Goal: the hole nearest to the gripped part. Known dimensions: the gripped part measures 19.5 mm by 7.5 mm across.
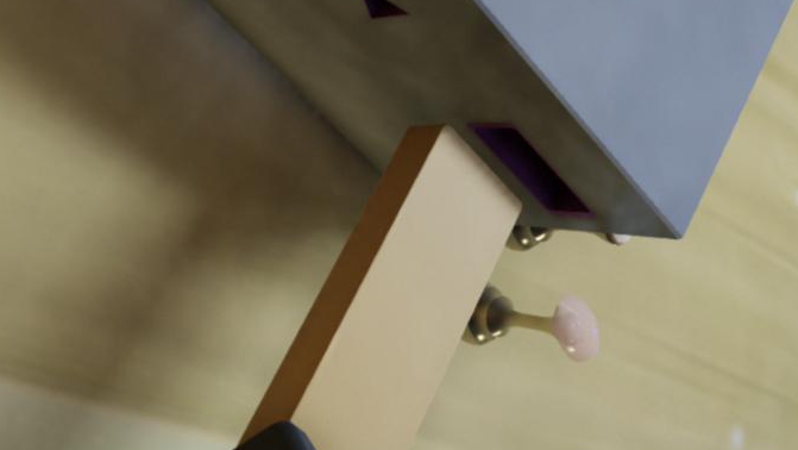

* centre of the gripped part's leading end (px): [468, 164]
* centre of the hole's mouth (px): [532, 171]
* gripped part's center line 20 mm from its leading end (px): [407, 283]
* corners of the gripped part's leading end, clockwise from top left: [408, 122], [447, 119], [525, 204], [487, 204]
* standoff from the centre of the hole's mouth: 6.1 mm
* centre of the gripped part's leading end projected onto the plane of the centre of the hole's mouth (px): [487, 129]
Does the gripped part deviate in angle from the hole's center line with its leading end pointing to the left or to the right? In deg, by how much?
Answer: 2 degrees left
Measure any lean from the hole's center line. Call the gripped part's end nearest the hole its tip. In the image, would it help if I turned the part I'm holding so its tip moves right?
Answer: Yes
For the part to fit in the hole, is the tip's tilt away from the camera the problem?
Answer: Yes
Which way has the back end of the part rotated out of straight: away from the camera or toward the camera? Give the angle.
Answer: Toward the camera, 3°
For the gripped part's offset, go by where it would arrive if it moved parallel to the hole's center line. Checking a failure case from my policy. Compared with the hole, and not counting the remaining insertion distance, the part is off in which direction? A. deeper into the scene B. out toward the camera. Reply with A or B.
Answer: B
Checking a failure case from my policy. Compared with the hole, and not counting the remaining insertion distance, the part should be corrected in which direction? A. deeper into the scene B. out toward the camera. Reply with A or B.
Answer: A
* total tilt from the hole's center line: 4 degrees
